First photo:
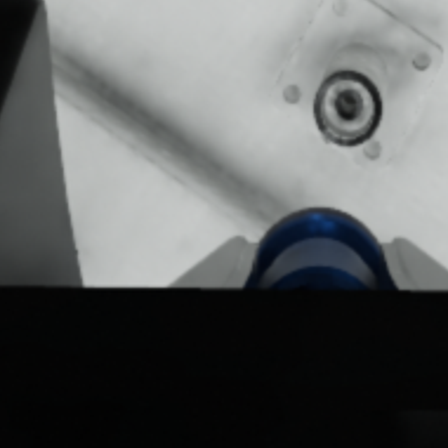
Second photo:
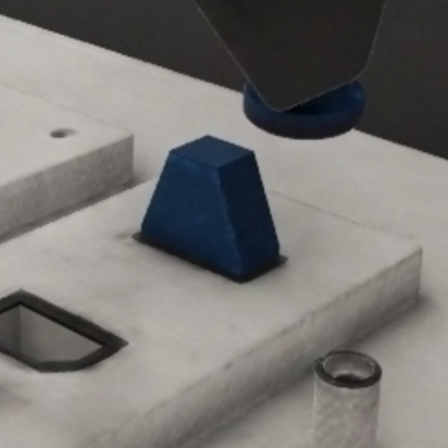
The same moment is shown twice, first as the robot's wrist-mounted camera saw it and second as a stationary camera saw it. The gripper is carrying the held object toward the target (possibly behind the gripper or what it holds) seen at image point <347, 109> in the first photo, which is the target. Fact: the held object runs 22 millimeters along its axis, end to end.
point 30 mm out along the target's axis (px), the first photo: [324, 191]
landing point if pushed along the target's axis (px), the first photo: [345, 177]
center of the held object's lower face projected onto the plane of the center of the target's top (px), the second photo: [290, 359]
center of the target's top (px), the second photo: [348, 366]
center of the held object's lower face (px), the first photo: [317, 287]
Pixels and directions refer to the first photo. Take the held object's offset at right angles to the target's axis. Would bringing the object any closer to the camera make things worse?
No
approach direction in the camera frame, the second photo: [-0.03, 0.94, 0.33]
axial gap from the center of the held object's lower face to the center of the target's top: 33.5 mm
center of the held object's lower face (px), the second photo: [303, 113]
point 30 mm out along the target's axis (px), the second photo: [363, 147]
